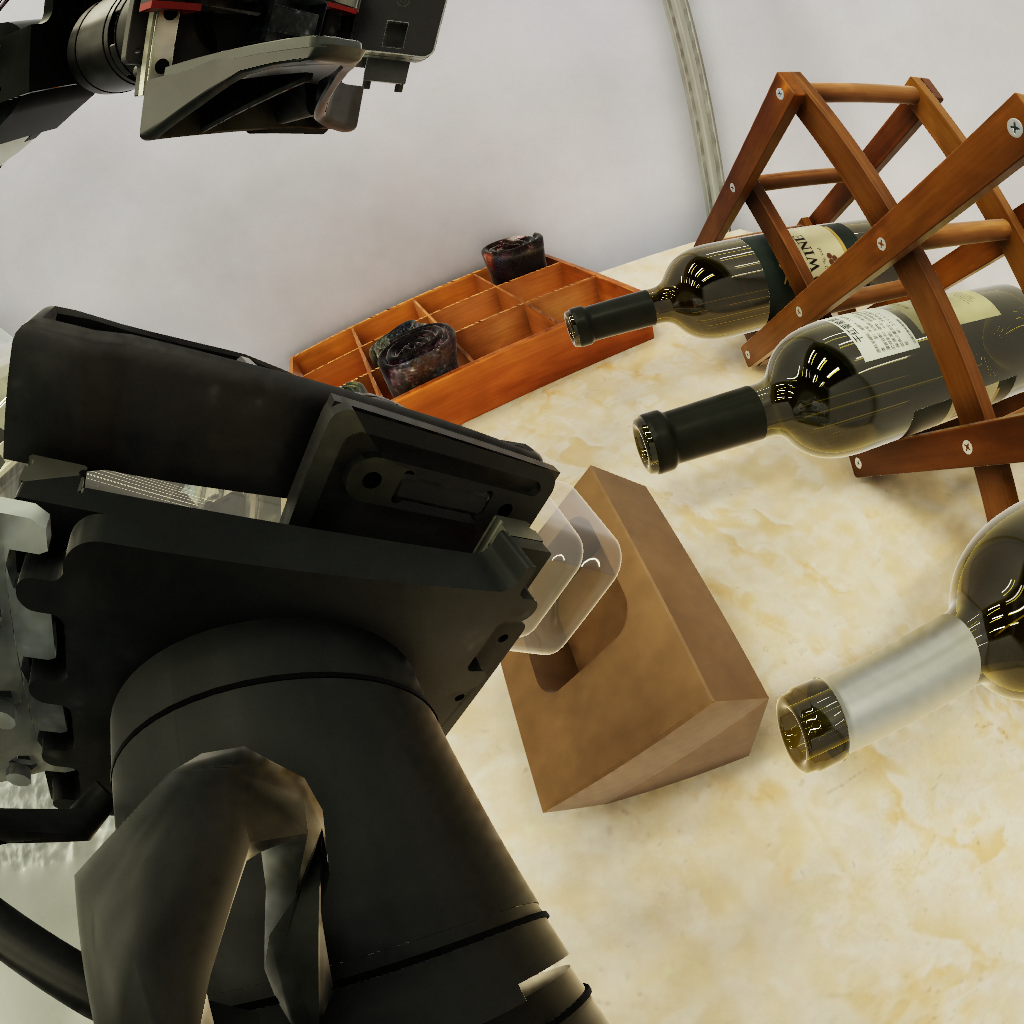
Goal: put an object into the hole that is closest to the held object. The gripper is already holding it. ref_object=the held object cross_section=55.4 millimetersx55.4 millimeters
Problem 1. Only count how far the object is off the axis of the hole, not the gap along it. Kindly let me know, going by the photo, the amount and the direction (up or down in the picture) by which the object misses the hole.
Up, 13.9 mm
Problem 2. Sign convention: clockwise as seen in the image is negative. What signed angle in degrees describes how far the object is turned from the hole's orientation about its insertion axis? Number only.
10
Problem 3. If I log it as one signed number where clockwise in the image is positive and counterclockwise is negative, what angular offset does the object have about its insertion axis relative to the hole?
-10°
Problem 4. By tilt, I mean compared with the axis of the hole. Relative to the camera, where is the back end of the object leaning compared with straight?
Toward the camera
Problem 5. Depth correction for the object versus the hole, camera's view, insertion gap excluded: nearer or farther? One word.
farther
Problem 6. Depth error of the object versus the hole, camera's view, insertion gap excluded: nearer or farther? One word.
nearer
